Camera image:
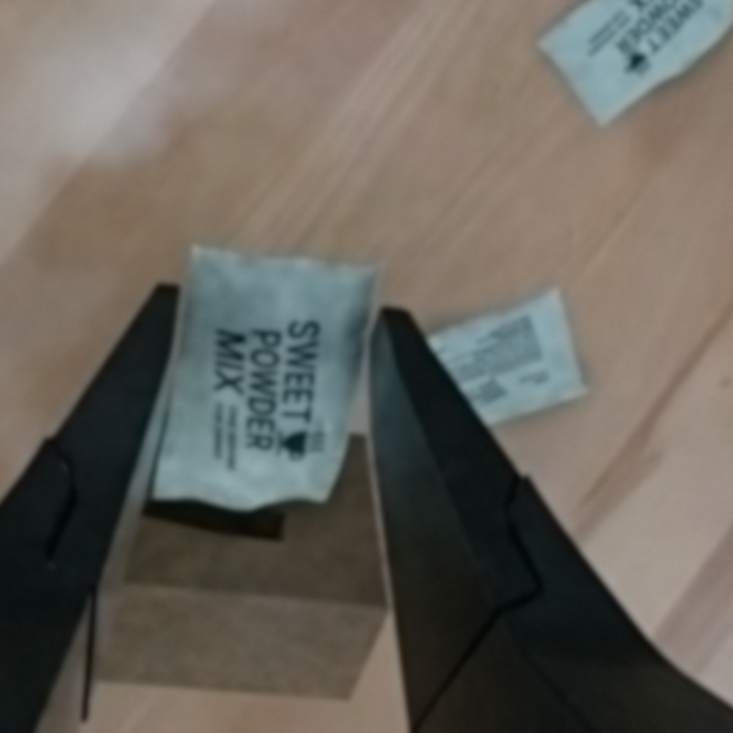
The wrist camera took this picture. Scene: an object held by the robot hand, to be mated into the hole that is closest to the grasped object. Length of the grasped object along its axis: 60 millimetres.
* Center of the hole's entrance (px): x=203, y=516
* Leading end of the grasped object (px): x=239, y=502
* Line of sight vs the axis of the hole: 33.2 deg
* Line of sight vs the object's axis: 35.4 deg
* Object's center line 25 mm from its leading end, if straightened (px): x=263, y=413
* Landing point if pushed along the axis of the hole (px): x=231, y=534
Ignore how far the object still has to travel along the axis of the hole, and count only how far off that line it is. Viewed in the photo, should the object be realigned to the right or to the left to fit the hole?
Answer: Left
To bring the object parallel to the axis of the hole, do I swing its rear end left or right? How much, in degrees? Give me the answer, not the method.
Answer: 1.7 deg right
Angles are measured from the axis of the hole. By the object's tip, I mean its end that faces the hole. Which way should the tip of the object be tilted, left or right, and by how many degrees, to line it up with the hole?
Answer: Left, 1.7 degrees
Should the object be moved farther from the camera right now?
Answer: Yes
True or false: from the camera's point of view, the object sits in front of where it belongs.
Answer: True
